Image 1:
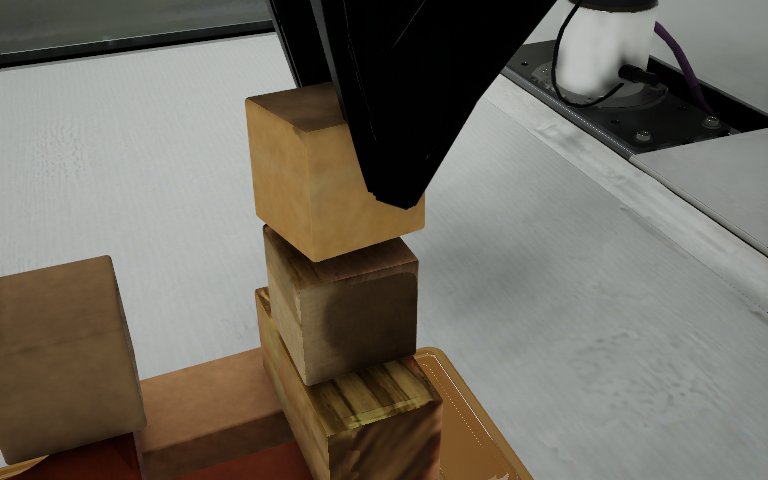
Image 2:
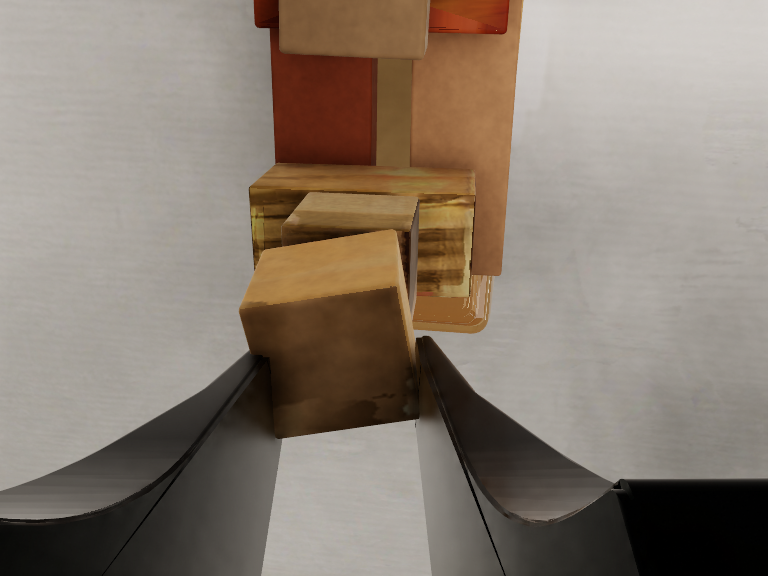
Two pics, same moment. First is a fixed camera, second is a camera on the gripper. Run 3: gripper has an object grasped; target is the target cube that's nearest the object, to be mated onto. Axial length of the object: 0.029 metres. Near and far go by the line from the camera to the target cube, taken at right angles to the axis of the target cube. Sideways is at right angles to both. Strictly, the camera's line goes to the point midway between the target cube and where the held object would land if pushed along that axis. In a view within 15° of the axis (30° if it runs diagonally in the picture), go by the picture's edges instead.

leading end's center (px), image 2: (341, 298)
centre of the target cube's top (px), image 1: (337, 240)
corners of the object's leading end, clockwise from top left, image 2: (261, 248), (395, 227), (416, 345), (291, 364)
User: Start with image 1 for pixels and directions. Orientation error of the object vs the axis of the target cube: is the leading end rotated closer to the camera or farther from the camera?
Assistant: closer
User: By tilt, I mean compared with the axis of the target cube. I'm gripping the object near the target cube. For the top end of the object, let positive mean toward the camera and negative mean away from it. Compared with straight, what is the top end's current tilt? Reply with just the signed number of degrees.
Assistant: -6.8
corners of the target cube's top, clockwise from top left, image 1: (260, 223), (371, 198), (421, 258), (297, 290)
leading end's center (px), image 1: (338, 223)
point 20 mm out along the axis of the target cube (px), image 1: (334, 164)
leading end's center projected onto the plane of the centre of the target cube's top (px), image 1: (339, 240)
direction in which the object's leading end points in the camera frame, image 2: [0.00, -0.42, 0.91]
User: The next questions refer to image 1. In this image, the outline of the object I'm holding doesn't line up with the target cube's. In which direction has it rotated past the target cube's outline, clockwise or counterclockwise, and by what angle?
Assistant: Counterclockwise, 10.2°.
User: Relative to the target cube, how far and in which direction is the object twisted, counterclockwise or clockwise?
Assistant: It's twisted 10.2° counterclockwise.
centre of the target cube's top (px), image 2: (345, 289)
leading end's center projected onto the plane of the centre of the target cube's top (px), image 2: (344, 290)
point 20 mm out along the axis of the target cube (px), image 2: (329, 327)
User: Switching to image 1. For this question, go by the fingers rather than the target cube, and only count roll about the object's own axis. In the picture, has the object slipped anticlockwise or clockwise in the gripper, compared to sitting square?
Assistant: anticlockwise
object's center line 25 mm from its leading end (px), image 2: (334, 356)
